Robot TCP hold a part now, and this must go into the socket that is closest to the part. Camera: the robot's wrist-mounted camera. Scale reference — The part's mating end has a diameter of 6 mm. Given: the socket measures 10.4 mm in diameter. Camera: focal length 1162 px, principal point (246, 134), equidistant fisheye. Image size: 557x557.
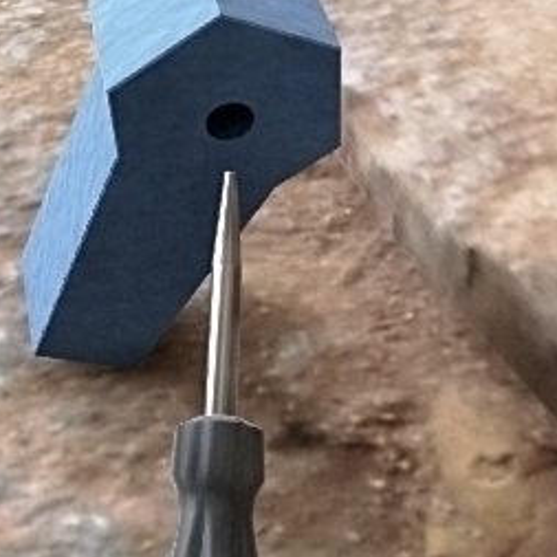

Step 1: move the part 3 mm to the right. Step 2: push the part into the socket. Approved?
No. Swing the part's tail end 17° to the right and 15° nearer to the camera, pivoting on its leading end. Then make that move, and guide it straight in.
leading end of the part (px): (230, 173)
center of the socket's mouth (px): (230, 121)
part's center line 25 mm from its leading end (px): (225, 290)
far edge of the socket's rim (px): (235, 138)
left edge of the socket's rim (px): (206, 129)
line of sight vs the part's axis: 63°
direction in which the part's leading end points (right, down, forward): [0.03, -0.87, 0.49]
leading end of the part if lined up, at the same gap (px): (244, 166)
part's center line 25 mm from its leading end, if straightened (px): (258, 267)
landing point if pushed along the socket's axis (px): (217, 128)
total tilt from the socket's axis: 23°
